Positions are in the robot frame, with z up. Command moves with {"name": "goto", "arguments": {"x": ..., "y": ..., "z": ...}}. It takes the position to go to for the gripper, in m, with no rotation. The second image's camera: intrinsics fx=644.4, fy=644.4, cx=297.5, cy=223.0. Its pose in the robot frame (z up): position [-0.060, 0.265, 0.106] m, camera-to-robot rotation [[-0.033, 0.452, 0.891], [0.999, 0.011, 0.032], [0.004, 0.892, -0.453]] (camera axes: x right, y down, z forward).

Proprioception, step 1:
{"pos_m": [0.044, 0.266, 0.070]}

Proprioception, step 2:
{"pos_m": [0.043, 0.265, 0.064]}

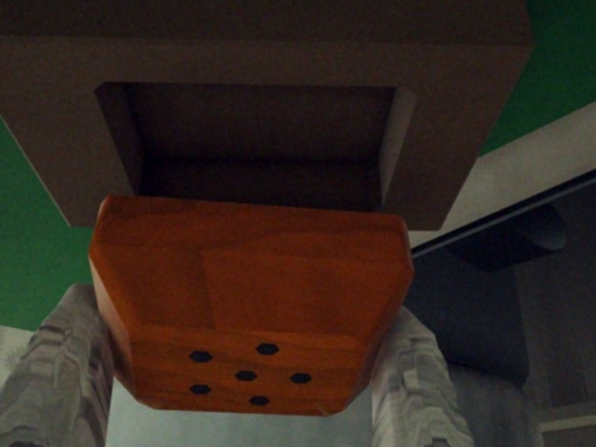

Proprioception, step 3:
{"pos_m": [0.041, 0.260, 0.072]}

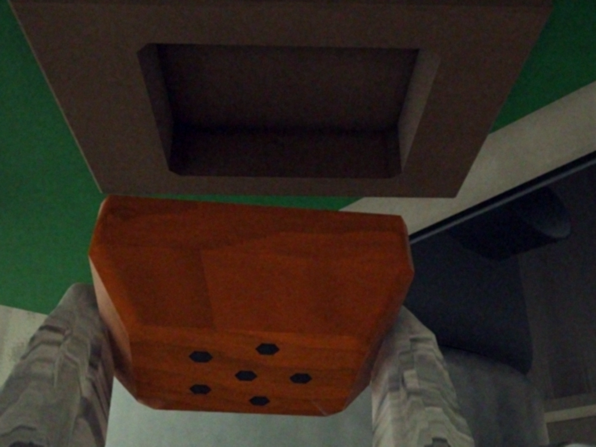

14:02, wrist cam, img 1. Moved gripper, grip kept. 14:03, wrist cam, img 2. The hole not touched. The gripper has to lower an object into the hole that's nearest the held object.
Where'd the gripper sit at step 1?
[0.044, 0.266, 0.070]
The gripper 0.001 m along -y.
{"name": "goto", "arguments": {"x": 0.041, "y": 0.259, "z": 0.072}}
